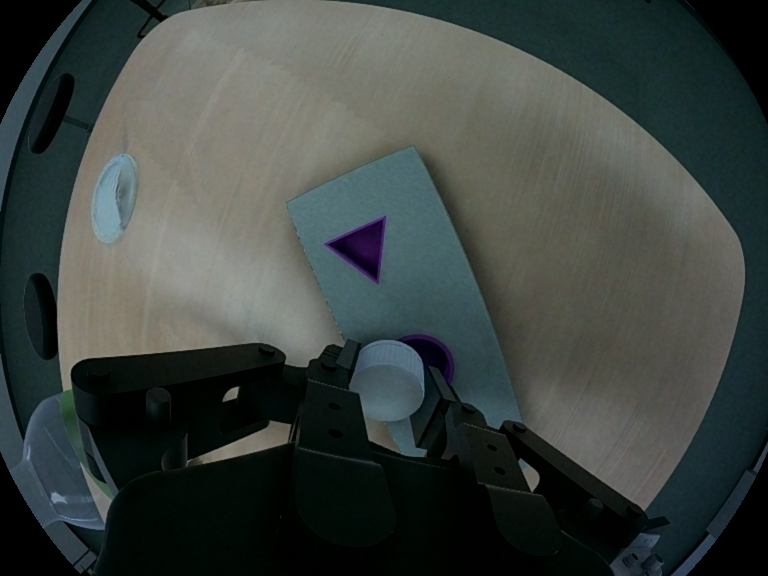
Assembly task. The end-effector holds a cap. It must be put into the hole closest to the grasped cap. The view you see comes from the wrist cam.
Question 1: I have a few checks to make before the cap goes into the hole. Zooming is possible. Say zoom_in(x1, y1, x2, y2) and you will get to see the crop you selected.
zoom_in(290, 260, 490, 460)
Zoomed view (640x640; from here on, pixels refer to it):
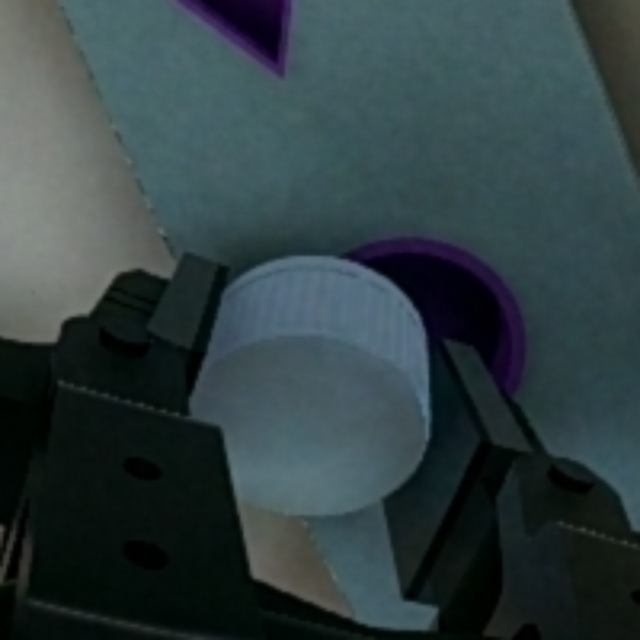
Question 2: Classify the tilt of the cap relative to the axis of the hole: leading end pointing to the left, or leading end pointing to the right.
Right
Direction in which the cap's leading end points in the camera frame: [0.08, -0.32, 0.94]
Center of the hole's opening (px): (405,355)
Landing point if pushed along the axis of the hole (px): (317,326)
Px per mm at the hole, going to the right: 6.7
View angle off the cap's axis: 35.2 degrees
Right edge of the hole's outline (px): (512,348)
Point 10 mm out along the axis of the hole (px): (409,381)
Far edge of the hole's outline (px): (407,451)
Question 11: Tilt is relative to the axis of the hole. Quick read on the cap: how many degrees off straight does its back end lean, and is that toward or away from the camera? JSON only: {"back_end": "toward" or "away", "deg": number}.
{"back_end": "away", "deg": 13.7}
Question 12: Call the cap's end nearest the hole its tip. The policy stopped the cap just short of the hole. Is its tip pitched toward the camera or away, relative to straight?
Its tip is pitched toward the camera.
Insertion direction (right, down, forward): [0.05, -0.08, 1.00]
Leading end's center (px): (314,351)
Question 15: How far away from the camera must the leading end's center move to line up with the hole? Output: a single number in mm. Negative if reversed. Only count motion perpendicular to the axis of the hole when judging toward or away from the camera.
5.5
